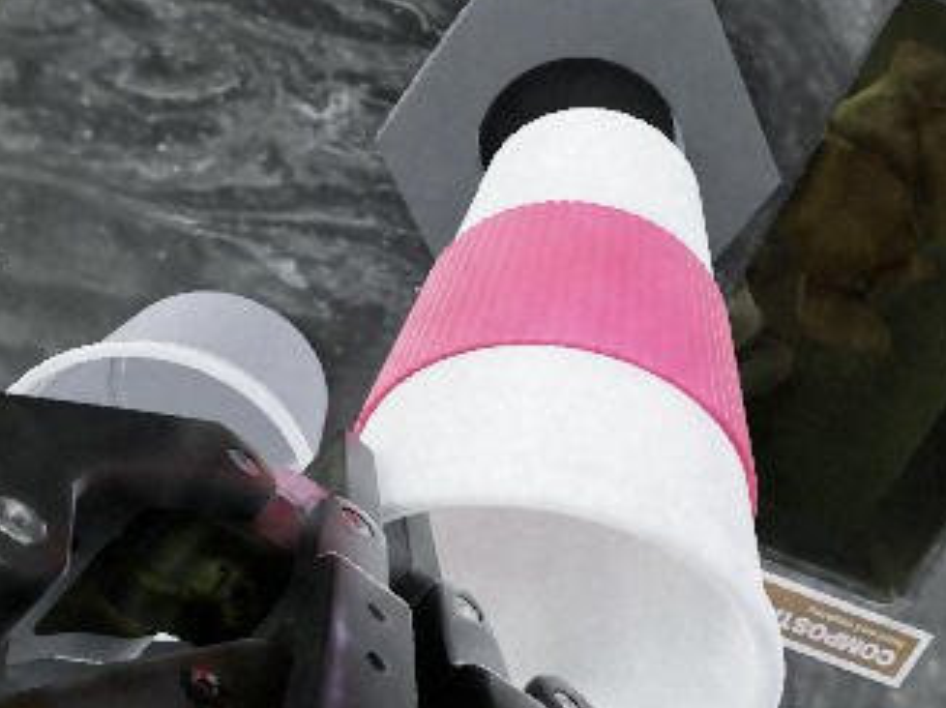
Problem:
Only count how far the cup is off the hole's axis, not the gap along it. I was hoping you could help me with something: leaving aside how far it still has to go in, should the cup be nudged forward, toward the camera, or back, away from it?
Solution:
forward
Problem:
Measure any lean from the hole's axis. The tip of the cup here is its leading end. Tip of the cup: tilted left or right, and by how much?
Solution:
Right by 8°
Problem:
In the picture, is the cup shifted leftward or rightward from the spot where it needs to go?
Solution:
It's shifted rightward.
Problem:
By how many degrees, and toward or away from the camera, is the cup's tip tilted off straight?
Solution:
12 degrees, toward the camera.
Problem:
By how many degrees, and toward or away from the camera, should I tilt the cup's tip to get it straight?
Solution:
12 degrees, away from the camera.
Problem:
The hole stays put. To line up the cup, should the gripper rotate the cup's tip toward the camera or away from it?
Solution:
Rotate the tip 12° away from the camera.
